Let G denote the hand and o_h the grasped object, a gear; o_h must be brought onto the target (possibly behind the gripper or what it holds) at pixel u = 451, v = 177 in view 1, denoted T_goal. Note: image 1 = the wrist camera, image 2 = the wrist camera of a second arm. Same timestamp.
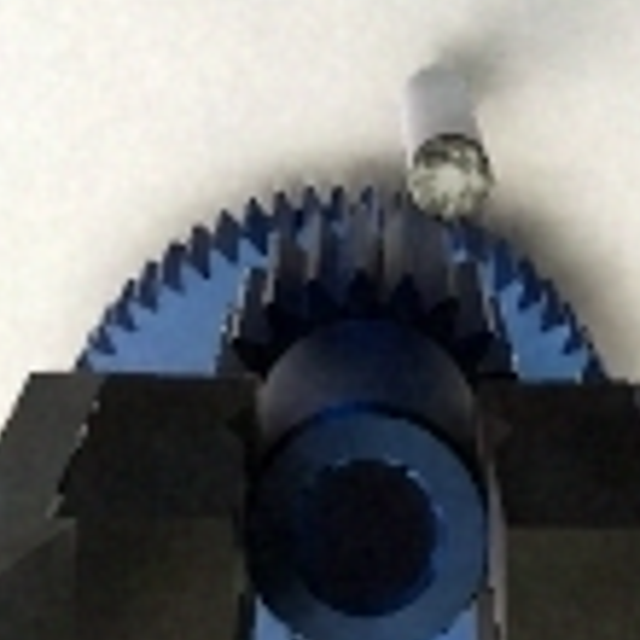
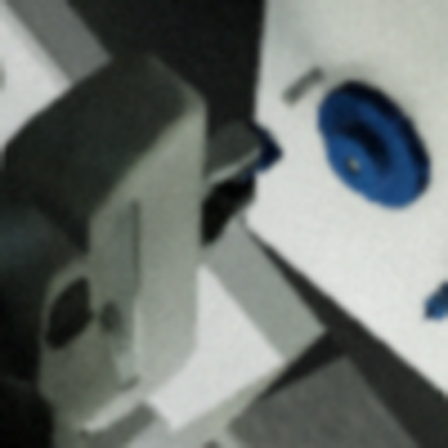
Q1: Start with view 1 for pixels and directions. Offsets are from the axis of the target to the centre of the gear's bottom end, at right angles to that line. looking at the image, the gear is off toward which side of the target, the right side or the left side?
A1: the left side
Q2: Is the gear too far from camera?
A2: Yes
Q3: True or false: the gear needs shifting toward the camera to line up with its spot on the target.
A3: True
